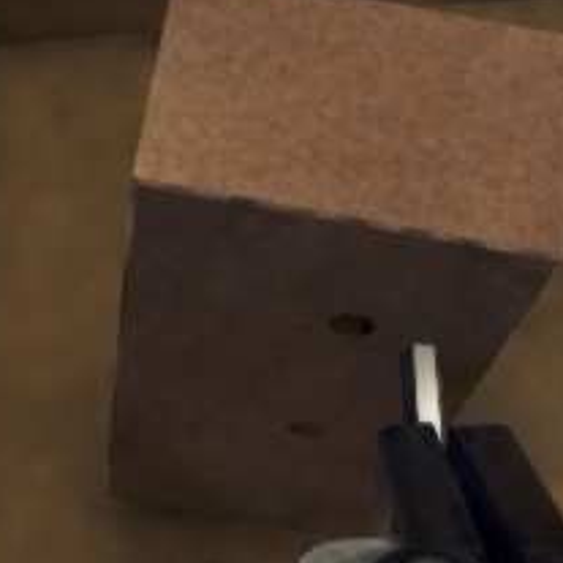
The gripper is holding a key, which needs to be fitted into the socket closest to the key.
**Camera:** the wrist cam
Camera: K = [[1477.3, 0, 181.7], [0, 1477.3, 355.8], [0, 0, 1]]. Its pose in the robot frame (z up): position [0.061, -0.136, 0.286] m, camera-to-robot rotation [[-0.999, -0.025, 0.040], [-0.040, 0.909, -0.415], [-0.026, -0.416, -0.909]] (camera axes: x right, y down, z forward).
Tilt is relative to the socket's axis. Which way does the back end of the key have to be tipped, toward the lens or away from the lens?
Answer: Away from the lens
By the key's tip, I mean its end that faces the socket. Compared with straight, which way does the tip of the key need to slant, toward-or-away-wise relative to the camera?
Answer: Toward the camera
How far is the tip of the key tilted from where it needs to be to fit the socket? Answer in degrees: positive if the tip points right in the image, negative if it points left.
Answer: -8°
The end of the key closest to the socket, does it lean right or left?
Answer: It leans left.
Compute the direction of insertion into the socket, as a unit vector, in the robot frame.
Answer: [-0.12, -0.99, 0.00]
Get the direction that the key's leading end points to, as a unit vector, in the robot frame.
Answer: [0.00, -0.98, -0.21]
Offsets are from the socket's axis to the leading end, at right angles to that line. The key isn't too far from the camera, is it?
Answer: No, it isn't.
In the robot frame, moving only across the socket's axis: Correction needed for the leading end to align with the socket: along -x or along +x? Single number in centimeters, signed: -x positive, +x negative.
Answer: -0.93
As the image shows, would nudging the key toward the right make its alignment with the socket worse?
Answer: Yes
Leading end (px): (419, 353)
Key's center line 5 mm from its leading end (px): (421, 384)
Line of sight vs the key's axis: 53 degrees
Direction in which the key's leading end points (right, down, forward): [0.04, -0.80, 0.60]
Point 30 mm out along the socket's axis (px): (324, 533)
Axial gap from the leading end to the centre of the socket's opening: 0.44 cm
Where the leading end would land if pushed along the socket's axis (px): (423, 324)
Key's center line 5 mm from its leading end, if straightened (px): (416, 387)
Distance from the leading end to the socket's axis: 0.99 cm
